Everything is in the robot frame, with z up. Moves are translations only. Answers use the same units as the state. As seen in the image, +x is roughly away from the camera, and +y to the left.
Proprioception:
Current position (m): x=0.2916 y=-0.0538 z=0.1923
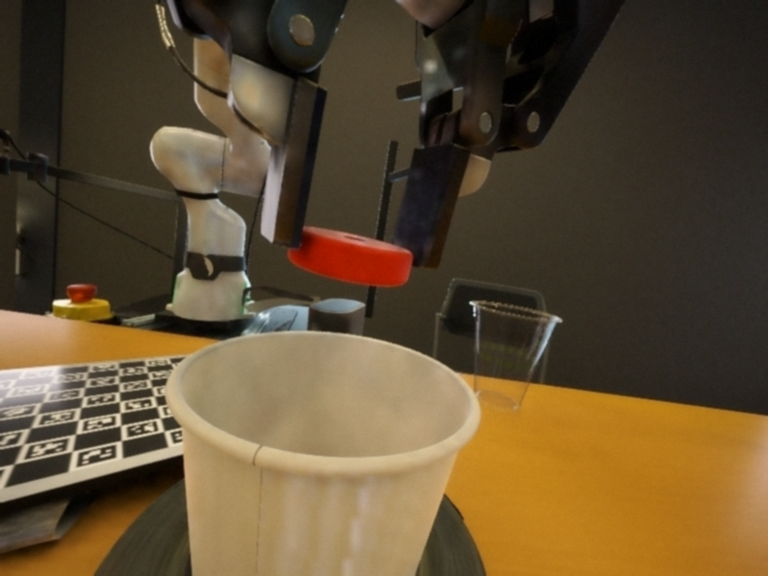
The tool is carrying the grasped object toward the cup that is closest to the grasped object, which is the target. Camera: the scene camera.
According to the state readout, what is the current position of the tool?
x=0.2916 y=-0.0538 z=0.1923
